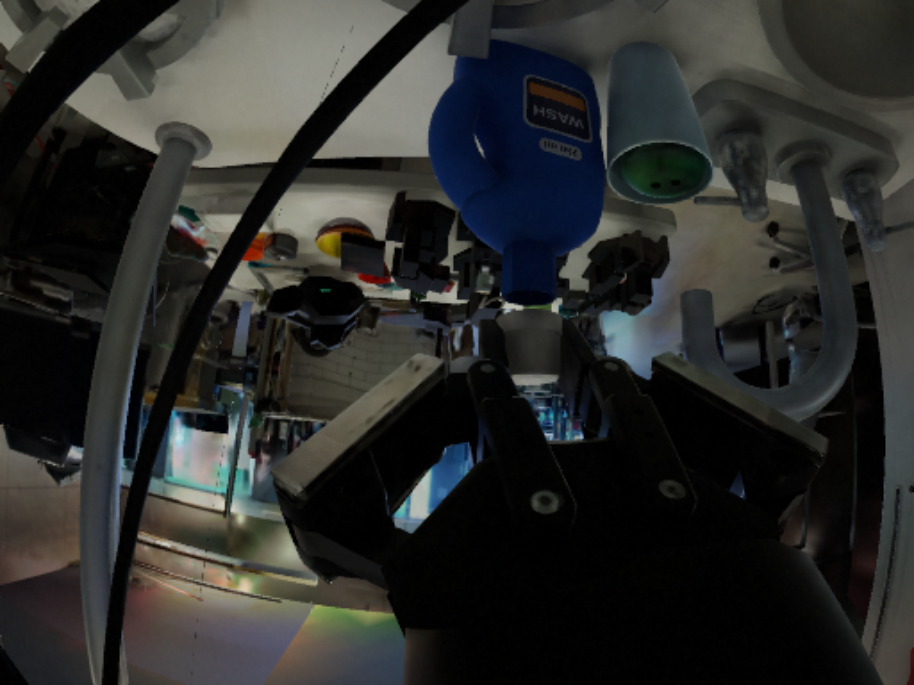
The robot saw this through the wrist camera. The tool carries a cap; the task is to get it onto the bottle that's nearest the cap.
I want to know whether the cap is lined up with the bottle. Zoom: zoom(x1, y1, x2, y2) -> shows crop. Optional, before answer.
zoom(440, 230, 620, 410)
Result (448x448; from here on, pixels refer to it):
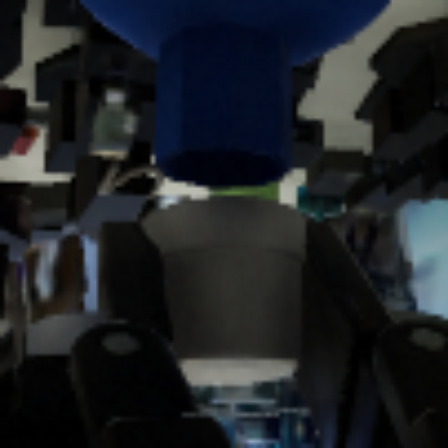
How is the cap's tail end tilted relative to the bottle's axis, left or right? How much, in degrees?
Right, 4°
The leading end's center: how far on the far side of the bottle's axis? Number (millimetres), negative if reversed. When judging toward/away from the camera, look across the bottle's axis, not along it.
10.2
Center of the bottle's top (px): (222, 168)
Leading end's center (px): (221, 224)
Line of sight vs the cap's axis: 70°
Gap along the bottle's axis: 5.5 mm
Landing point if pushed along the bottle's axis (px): (222, 190)
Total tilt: 5°
